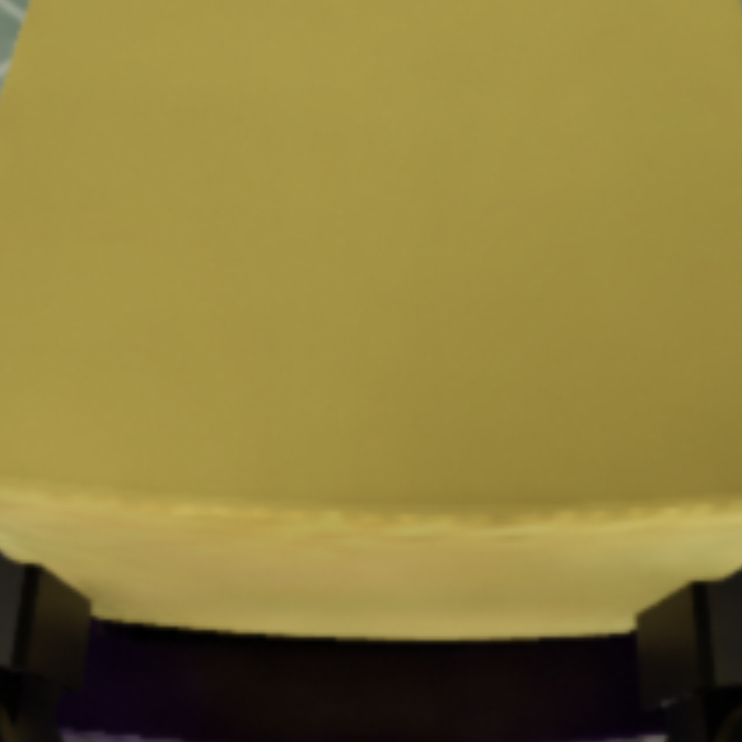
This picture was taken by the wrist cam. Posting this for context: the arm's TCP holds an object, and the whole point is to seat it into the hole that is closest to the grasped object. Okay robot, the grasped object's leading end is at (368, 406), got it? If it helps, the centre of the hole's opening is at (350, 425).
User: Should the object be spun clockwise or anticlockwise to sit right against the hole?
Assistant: anticlockwise
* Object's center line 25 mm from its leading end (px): (372, 336)
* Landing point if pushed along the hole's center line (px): (370, 427)
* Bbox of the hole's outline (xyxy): [95, 222, 611, 636]
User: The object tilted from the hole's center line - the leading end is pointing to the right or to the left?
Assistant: Left
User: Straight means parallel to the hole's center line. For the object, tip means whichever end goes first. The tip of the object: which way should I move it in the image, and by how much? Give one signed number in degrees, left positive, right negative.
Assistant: -4°
